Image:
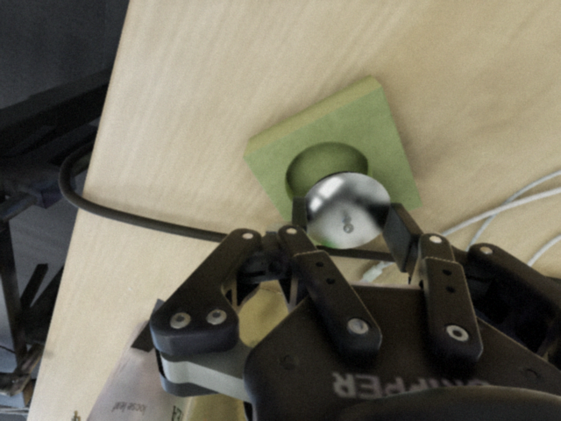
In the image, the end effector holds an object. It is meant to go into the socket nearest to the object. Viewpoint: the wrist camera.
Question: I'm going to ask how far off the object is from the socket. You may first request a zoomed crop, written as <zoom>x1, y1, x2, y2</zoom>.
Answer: <zoom>270, 80, 440, 250</zoom>
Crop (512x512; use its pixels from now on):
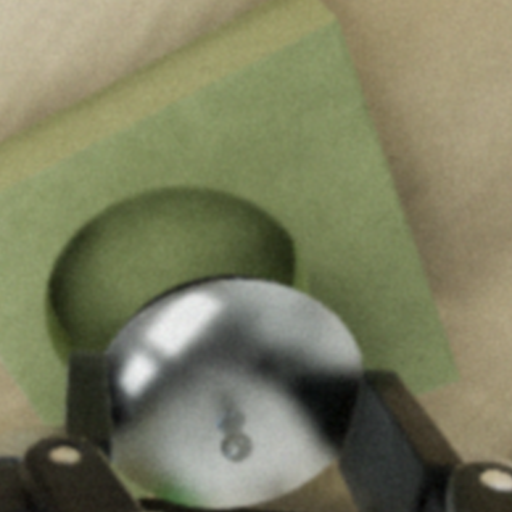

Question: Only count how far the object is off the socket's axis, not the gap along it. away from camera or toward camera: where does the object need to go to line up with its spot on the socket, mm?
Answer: toward camera, 6.1 mm

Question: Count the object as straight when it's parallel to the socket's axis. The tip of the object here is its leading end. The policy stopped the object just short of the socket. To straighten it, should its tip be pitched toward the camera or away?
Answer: Its tip should be pitched toward the camera.

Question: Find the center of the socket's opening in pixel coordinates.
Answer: [174, 310]

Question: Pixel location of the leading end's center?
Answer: [220, 381]

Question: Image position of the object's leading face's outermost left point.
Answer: [105, 404]

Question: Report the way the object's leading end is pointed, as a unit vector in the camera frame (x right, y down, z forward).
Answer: [0.05, -0.53, 0.85]

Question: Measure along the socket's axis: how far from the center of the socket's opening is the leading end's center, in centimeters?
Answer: 2.04 cm

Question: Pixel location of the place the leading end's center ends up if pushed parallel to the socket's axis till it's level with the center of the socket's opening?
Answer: [209, 328]

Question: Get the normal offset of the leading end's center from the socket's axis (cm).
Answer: 0.88 cm
